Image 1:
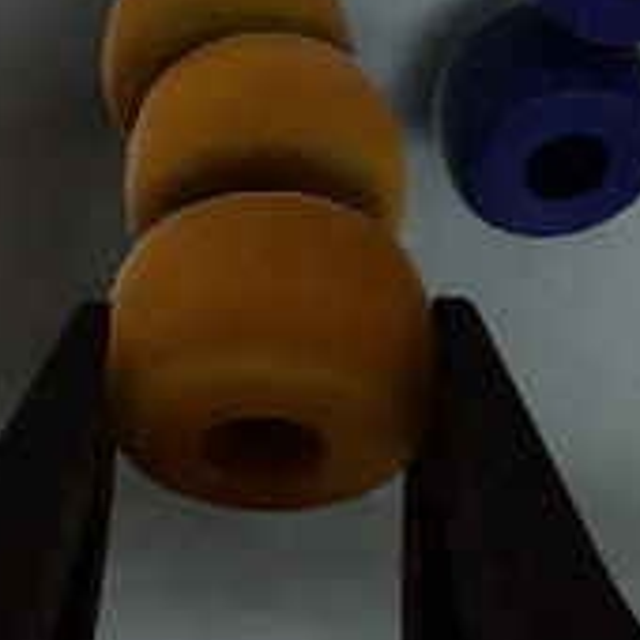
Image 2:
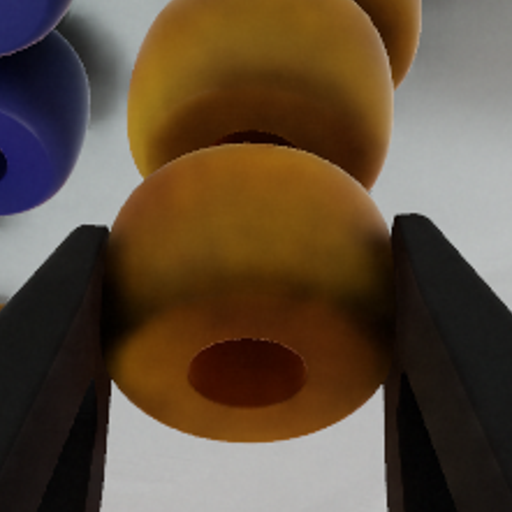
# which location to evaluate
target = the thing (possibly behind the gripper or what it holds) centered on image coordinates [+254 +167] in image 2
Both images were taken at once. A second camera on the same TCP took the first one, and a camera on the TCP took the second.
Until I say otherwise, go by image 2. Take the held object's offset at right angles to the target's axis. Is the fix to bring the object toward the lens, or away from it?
Toward the lens, 2.2 mm.
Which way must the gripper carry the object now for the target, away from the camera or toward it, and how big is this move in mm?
Toward the camera, 2.2 mm.
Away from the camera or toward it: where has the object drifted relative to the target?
Away from it
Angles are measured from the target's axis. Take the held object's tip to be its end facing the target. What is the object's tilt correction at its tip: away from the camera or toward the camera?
The tip needs 4° toward the camera.
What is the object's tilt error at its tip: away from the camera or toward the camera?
The tip is off by 4° away from the camera.
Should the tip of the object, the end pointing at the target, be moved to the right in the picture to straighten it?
Yes
